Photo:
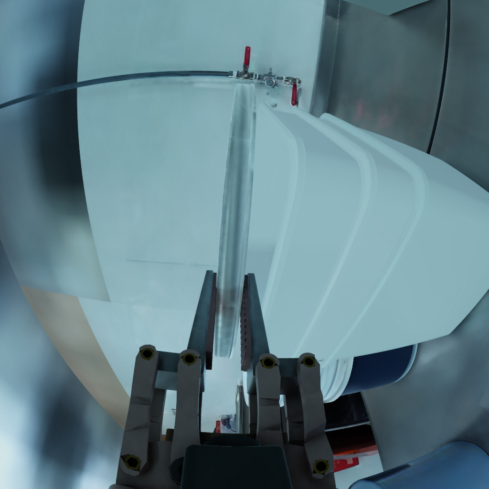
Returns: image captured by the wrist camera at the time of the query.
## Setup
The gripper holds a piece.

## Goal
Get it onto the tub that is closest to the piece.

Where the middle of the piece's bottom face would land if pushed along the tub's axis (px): [252, 222]
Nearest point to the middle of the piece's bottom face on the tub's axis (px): [238, 223]
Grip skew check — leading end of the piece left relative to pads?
No
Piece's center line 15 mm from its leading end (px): [224, 219]
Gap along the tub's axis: 16 mm
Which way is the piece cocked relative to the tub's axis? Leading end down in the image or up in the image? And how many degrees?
Down, 0.4°
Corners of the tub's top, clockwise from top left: [259, 100], [300, 149], [244, 376], [241, 243]
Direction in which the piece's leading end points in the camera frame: [0.99, 0.08, 0.08]
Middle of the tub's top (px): [253, 224]
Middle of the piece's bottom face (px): [238, 221]
